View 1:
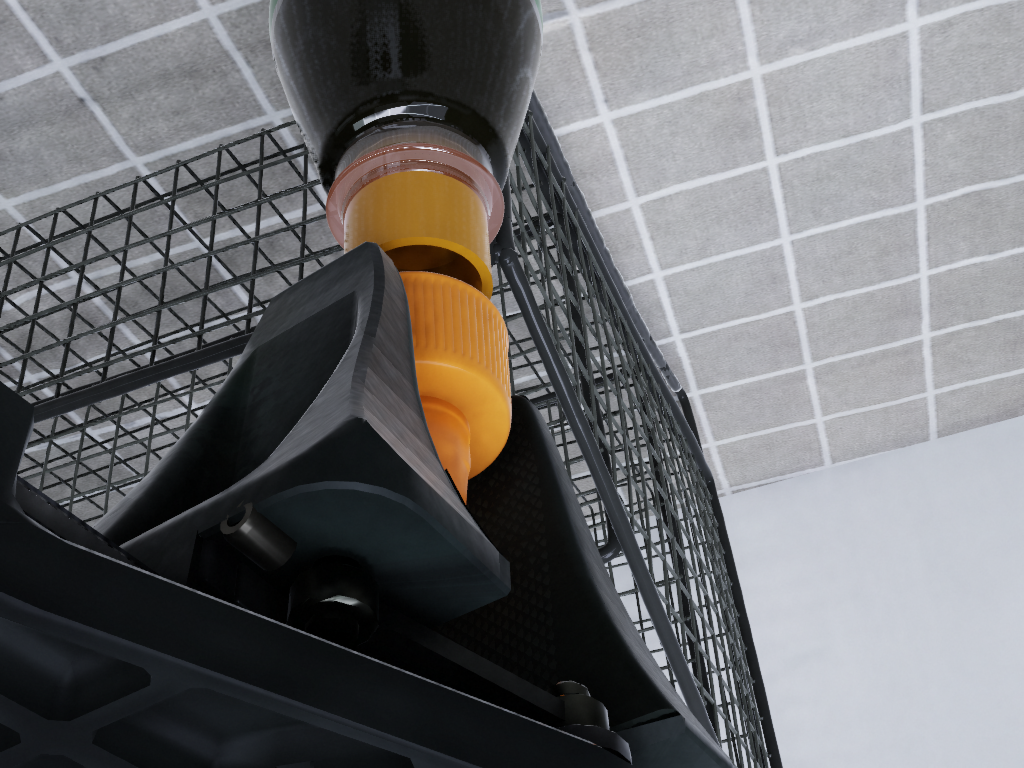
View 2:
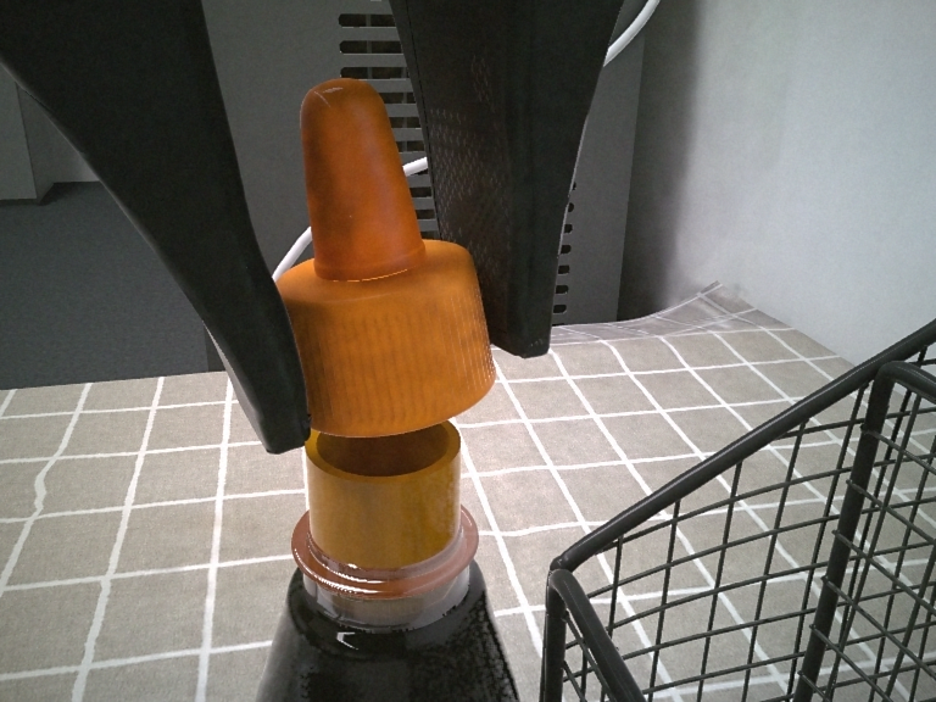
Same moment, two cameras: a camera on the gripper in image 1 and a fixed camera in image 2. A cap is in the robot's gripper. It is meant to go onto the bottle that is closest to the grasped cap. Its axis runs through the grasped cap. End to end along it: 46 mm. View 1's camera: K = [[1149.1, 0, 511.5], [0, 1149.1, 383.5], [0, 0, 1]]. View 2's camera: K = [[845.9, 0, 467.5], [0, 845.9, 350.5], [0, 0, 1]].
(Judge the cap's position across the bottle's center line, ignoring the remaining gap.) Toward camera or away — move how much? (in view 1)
2.3 mm toward the camera.
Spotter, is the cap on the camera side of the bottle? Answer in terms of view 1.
No
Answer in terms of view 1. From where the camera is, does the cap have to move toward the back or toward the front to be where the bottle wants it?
front
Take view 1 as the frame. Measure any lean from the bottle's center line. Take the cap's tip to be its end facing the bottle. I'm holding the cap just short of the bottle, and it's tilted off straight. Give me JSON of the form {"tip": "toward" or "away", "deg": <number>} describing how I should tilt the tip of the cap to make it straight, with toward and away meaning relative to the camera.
{"tip": "toward", "deg": 9}
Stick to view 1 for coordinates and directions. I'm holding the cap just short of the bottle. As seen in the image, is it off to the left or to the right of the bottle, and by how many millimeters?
To the left, 1.6 mm
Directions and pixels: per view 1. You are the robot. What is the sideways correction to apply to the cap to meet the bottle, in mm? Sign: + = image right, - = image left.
+1.6 mm
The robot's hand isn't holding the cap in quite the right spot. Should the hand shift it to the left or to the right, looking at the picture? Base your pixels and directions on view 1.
It should shift it to the right.
